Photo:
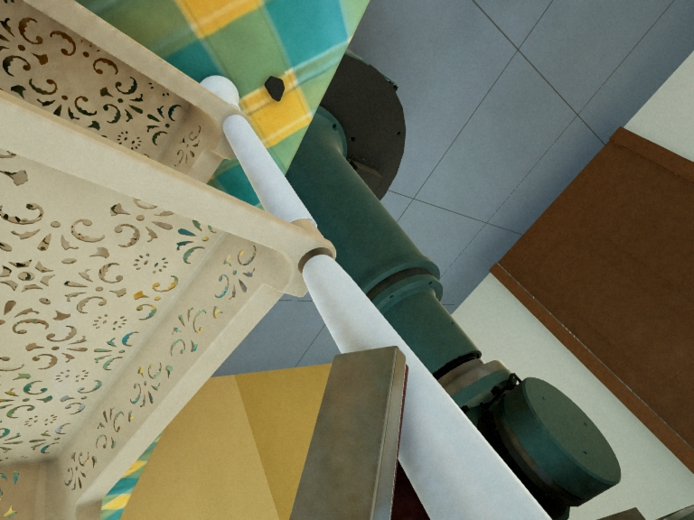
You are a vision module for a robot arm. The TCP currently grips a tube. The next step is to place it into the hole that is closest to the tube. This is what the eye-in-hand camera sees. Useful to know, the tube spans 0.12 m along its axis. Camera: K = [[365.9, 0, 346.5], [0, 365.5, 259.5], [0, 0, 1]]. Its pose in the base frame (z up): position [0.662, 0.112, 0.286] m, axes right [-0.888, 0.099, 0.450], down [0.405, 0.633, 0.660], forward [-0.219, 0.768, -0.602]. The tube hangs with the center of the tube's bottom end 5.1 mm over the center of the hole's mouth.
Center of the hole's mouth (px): (315, 261)
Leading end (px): (319, 270)
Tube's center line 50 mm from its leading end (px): (365, 339)
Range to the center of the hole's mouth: 15.9 cm
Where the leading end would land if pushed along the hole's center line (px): (314, 262)
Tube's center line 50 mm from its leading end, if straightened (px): (378, 369)
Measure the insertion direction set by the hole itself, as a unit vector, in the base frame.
[0.00, 0.00, -1.00]
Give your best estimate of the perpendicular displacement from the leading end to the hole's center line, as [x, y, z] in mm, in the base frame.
[-0.4, -0.5, 0.0]
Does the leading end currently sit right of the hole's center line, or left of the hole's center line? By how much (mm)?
Left, 0.5 mm
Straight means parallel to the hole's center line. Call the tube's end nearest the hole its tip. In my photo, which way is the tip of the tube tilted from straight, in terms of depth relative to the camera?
Away from the camera
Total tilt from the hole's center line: 22°
